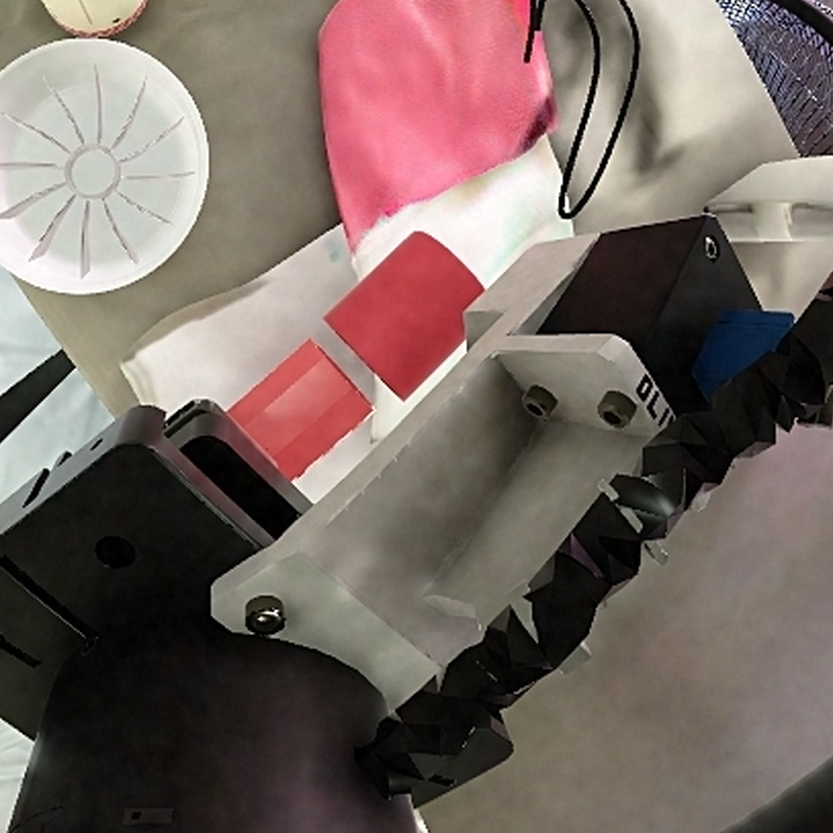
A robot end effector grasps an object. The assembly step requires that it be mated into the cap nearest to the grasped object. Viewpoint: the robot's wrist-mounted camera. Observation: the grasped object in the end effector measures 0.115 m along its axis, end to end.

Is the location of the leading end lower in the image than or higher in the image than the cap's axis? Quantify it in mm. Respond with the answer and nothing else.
higher, 0.6 mm

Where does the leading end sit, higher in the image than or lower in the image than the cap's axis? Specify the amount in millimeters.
higher, 0.6 mm

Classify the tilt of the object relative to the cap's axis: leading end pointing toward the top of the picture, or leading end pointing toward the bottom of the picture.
down

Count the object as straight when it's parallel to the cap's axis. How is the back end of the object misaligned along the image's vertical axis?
Tilted up
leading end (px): [343, 375]
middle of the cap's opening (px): [362, 360]
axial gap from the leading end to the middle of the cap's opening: 6.7 mm
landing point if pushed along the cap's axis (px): [361, 358]
